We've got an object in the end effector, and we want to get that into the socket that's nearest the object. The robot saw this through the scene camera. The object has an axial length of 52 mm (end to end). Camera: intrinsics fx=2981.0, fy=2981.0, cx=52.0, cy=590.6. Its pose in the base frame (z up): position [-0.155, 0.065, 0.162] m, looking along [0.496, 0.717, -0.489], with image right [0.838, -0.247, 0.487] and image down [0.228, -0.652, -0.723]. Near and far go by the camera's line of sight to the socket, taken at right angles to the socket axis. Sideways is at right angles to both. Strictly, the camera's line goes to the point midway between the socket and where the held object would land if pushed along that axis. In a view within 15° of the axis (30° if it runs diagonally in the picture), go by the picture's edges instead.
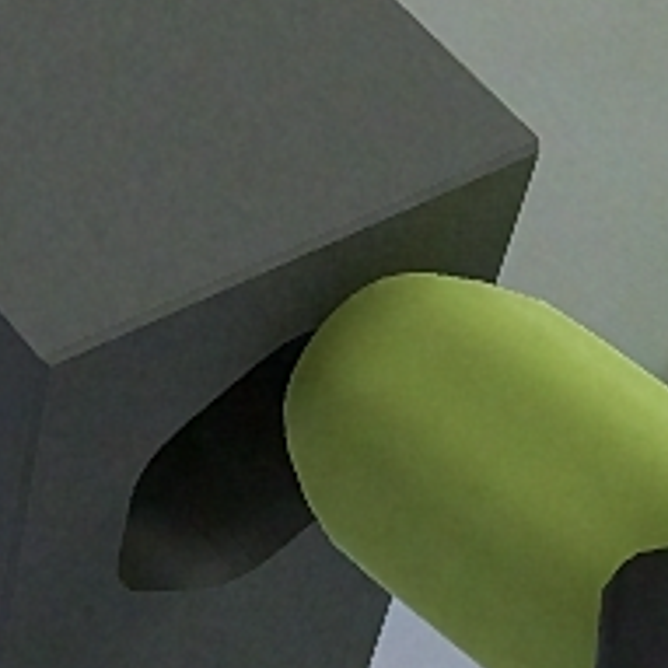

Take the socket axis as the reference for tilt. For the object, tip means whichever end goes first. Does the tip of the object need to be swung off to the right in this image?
Yes.

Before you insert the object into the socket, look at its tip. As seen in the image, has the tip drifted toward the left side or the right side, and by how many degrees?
The left side, 8 degrees

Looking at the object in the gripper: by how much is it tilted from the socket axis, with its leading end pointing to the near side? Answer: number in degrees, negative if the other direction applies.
-4

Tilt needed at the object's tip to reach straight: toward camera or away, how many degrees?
Toward, 4°

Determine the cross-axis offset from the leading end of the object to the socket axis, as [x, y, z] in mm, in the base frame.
[0.1, 0.0, -9.9]

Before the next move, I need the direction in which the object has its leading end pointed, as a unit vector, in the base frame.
[-0.39, 0.91, -0.16]

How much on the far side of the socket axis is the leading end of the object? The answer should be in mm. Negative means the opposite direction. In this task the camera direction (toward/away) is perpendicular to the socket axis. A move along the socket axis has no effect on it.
-5

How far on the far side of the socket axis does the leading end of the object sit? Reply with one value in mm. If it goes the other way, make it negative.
-5

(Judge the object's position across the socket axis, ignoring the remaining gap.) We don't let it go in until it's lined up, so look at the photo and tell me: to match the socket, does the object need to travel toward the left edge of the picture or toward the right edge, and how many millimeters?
Toward the left edge, 9 mm

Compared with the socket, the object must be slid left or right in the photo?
Left

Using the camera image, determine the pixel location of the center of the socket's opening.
(268,462)

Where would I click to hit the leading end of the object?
(355,360)

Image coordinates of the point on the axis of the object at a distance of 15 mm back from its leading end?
(518,484)

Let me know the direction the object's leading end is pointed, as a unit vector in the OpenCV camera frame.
[-0.63, -0.56, 0.53]

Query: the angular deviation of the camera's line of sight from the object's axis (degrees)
59 degrees

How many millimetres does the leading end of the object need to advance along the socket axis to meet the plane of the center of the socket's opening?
1 mm

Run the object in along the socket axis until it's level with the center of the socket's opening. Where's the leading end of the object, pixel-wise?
(346,350)
